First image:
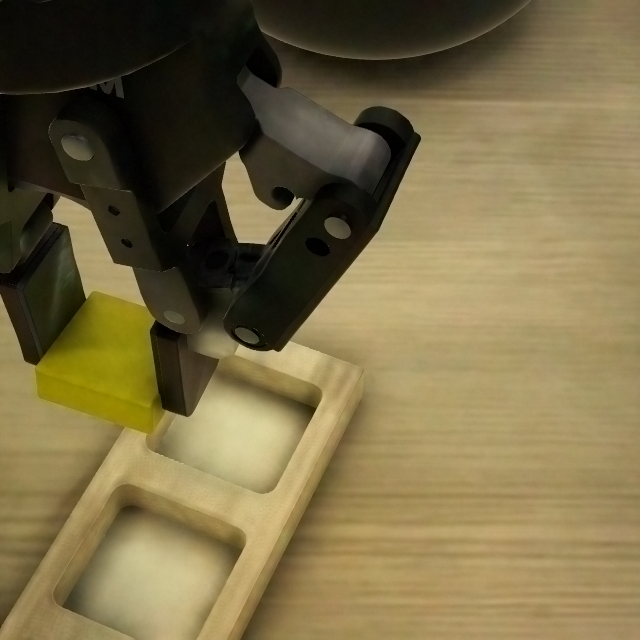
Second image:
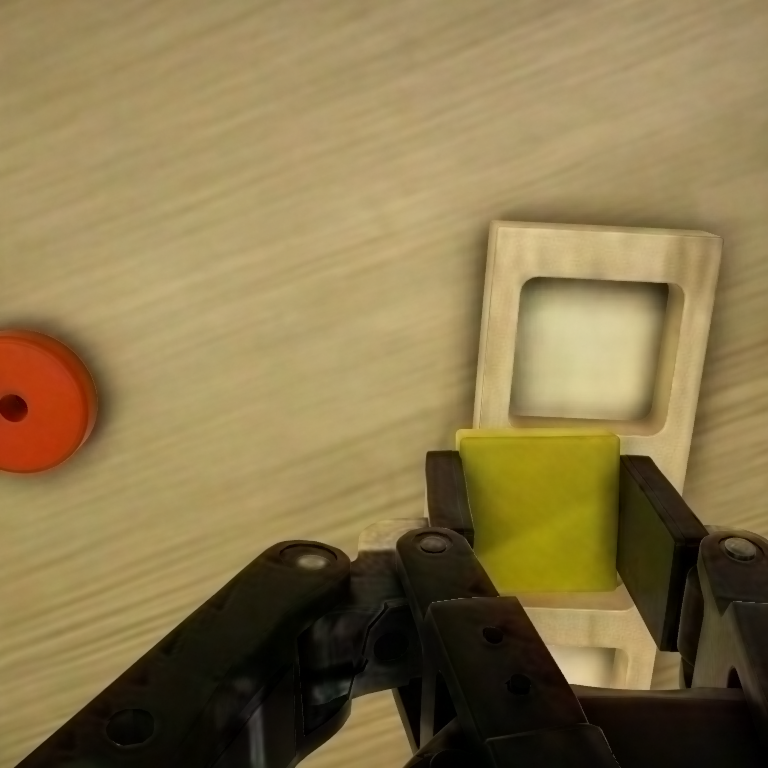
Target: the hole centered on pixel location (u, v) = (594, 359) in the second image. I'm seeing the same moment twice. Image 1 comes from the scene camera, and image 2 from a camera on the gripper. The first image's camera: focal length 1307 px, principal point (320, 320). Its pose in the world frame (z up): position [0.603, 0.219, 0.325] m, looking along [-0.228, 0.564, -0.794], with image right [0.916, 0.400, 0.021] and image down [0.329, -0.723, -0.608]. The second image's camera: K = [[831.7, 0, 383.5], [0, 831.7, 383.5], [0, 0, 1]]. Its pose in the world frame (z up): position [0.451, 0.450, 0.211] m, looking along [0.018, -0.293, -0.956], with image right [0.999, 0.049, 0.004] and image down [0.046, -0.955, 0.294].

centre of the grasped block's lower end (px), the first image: (121, 375)
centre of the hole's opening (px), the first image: (235, 417)
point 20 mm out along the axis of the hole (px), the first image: (232, 376)
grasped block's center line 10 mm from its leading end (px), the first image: (120, 347)
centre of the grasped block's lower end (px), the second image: (530, 502)
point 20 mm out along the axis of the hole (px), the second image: (616, 382)
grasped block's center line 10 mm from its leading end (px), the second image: (539, 515)
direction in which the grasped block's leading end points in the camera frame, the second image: [-0.01, -0.12, 0.99]
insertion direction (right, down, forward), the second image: [0.00, -0.29, 0.96]
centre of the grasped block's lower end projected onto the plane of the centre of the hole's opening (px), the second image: (504, 438)
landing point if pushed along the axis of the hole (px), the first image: (135, 452)

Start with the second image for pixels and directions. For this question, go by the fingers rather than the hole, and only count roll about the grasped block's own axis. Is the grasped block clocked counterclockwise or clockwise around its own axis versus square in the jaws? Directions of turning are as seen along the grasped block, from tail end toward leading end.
counterclockwise

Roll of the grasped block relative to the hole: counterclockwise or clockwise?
counterclockwise

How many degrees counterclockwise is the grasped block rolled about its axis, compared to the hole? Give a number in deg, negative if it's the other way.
3

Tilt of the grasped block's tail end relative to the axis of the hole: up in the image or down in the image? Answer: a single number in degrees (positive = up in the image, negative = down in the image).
10

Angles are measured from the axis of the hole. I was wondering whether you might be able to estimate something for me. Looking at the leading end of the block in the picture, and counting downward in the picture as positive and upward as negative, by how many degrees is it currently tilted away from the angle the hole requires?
+10°

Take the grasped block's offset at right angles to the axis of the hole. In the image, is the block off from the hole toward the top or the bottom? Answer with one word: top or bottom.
bottom

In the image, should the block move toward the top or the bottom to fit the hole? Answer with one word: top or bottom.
top

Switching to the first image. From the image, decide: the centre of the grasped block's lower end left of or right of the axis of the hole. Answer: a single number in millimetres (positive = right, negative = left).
-28.8

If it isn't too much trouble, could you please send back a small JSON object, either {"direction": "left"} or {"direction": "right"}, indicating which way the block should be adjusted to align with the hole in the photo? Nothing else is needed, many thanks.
{"direction": "right"}

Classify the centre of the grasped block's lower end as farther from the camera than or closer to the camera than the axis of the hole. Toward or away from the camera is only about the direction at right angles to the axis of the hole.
closer

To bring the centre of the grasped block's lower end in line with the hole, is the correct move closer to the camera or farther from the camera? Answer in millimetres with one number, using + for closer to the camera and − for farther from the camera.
-7.6

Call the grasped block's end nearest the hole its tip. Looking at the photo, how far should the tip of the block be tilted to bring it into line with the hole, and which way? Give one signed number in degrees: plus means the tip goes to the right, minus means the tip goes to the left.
5°

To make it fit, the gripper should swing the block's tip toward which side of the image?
Right

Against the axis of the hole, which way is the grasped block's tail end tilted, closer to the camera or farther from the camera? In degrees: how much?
farther, 9°

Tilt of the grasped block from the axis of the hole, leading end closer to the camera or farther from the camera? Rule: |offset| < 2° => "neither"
closer
